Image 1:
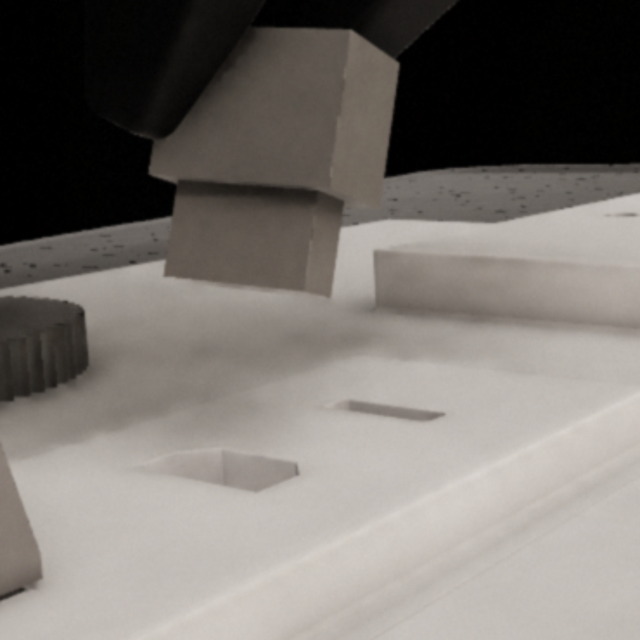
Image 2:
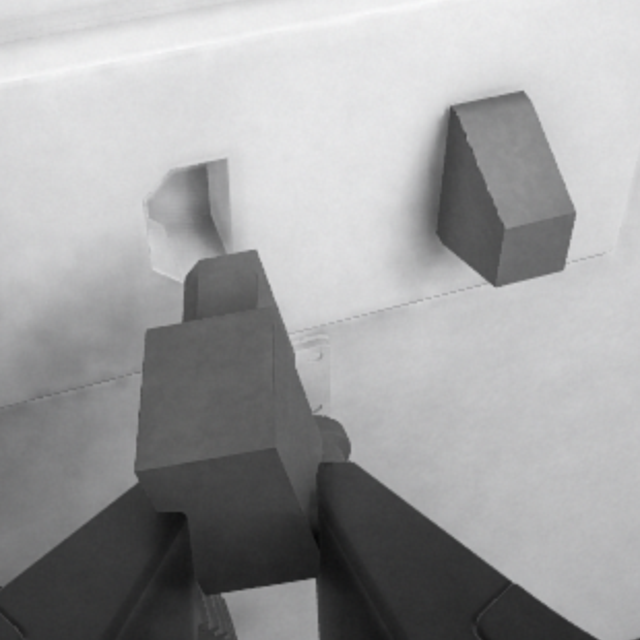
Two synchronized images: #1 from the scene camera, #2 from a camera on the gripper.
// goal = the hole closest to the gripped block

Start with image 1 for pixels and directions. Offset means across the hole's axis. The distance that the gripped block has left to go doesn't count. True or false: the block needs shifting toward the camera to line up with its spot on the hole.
False
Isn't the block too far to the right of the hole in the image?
Yes
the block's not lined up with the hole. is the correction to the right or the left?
to the left
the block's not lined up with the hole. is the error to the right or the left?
to the right
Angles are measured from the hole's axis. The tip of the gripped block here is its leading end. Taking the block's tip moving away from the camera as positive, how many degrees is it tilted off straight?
-11°
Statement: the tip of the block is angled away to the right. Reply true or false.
false
